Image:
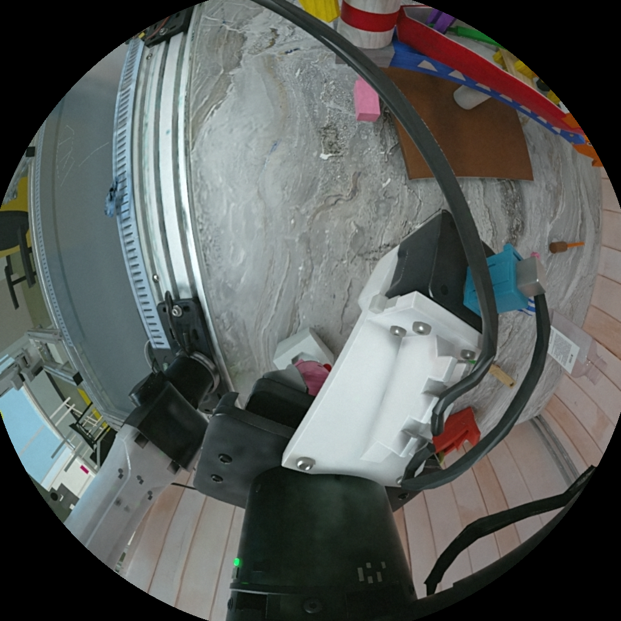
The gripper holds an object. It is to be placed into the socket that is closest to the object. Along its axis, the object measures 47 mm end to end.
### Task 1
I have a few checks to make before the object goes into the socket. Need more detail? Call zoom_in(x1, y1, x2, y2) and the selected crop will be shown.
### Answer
zoom_in(260, 310, 360, 410)
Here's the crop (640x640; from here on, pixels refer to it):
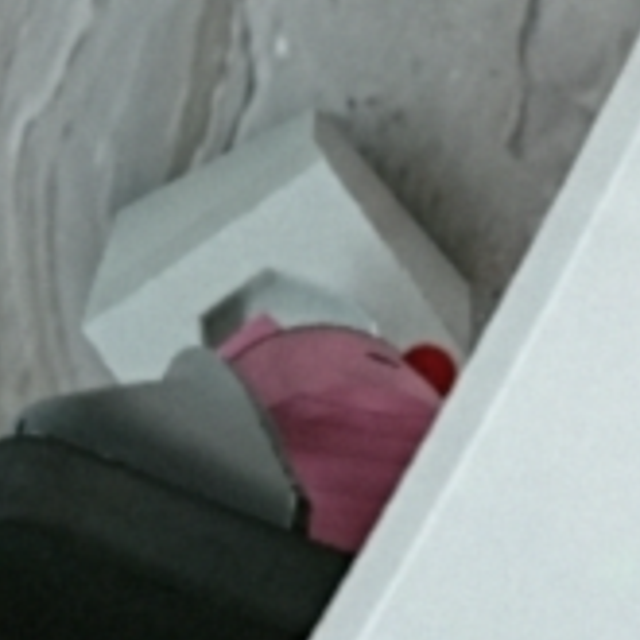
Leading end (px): (302, 409)
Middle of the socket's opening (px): (294, 371)
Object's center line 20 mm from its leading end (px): (319, 455)
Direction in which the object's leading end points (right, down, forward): [-0.13, -0.02, 0.99]
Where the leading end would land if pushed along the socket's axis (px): (287, 357)
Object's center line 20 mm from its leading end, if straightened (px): (315, 457)
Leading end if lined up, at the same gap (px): (309, 424)

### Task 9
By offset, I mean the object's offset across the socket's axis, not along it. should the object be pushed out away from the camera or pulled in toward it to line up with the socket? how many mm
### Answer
pushed out away from the camera, 2.4 mm

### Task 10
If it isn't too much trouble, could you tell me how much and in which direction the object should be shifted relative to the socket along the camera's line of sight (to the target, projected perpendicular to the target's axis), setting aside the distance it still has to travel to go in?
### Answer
2.4 mm away from the camera
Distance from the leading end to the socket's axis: 2.5 mm
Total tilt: 2 degrees
